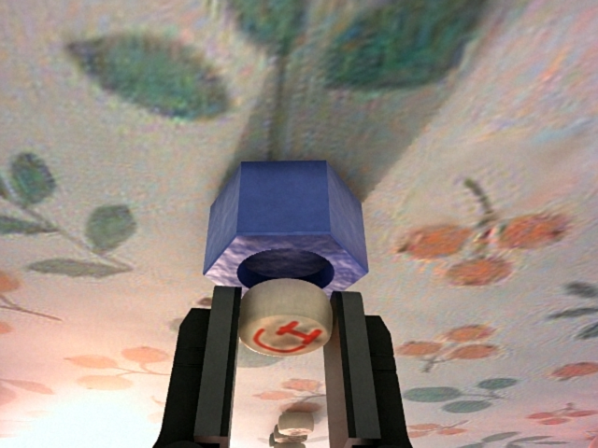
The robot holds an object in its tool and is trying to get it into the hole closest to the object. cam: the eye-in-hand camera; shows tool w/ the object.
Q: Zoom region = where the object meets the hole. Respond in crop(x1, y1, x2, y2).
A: crop(190, 170, 400, 380)
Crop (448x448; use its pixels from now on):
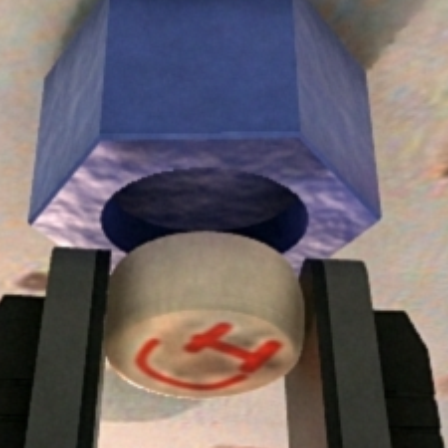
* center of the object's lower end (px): [203, 282]
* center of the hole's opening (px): [204, 223]
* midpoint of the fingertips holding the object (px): [202, 342]
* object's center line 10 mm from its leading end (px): [203, 355]
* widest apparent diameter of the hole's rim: 208 px
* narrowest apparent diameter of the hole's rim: 103 px
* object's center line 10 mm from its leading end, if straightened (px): [203, 359]
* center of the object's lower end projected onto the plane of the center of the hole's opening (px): [203, 241]
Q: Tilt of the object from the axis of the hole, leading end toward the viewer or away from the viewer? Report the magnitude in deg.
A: 6 deg away
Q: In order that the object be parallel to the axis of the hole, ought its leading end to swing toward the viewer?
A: yes
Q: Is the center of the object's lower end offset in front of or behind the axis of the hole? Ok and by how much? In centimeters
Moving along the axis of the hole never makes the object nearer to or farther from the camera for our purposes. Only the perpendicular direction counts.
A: 0.4 cm behind
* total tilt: 6 deg
